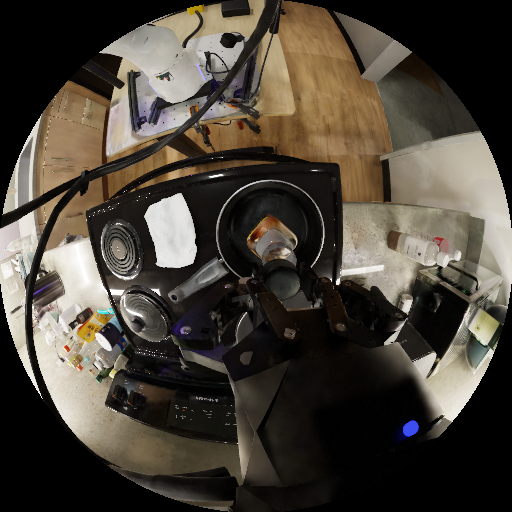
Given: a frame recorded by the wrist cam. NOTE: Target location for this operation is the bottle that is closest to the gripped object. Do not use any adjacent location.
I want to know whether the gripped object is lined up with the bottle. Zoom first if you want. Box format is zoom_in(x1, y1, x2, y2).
zoom_in(230, 210, 330, 310)
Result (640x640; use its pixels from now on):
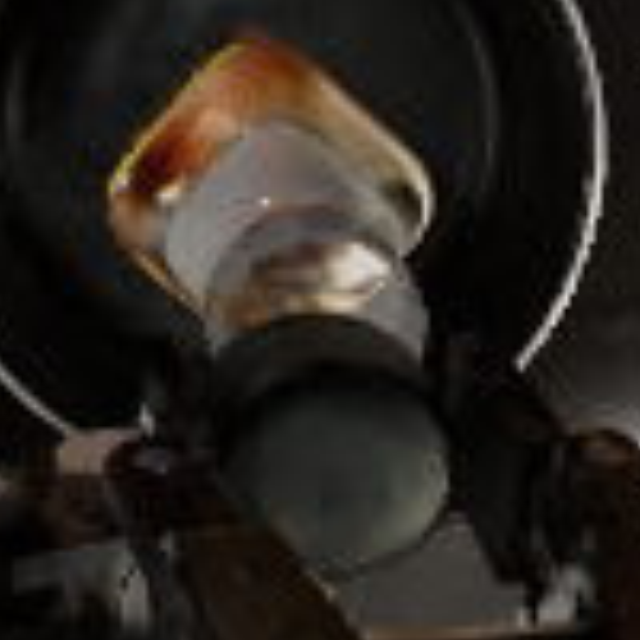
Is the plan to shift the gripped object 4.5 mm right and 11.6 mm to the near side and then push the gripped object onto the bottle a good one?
No. Tilt the gripped object's back end 4.8° to the near side, pivoting on its leading end. Then make that move, and push it straight on.
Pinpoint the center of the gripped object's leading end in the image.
(314, 420)
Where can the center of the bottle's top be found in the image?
(320, 336)
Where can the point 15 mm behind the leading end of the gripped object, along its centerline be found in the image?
(327, 468)
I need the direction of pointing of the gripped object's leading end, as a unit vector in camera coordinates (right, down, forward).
[-0.01, -0.37, 0.93]
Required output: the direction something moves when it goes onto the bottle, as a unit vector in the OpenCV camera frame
[0.02, -0.29, 0.96]
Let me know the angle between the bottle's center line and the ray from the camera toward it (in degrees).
20.2°
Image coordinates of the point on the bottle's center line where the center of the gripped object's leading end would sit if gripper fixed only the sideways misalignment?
(323, 346)
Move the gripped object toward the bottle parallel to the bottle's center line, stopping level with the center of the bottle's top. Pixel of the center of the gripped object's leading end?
(311, 409)
